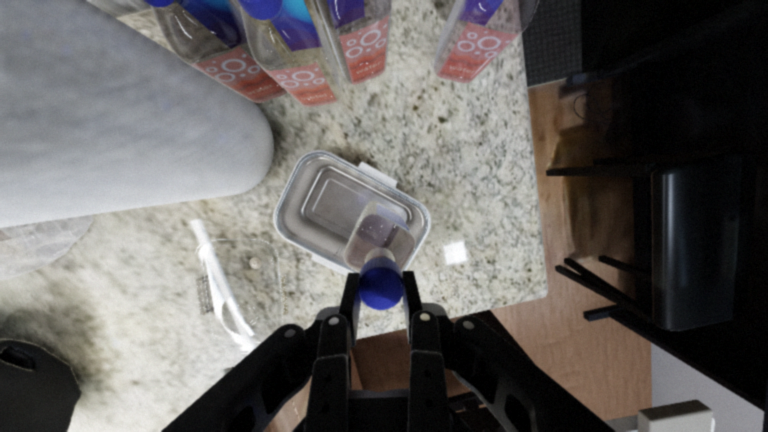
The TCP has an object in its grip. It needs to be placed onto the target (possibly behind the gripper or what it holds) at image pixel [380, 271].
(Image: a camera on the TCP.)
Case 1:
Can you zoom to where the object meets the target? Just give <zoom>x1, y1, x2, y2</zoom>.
<zoom>330, 220, 430, 320</zoom>
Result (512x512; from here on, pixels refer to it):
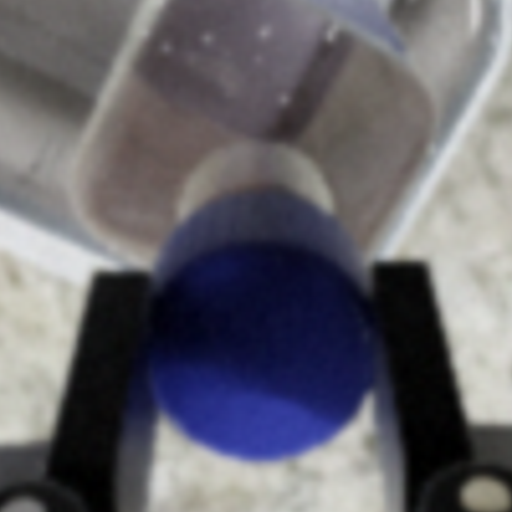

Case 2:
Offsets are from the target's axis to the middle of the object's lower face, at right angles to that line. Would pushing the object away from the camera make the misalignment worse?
No
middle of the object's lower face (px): (260, 297)
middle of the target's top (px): (257, 263)
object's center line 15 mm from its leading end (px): (260, 351)
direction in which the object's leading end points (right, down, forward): [-0.02, -0.18, 0.98]
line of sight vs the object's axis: 26°
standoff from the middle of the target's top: 1.6 cm
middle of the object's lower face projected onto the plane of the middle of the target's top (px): (258, 250)
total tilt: 1°
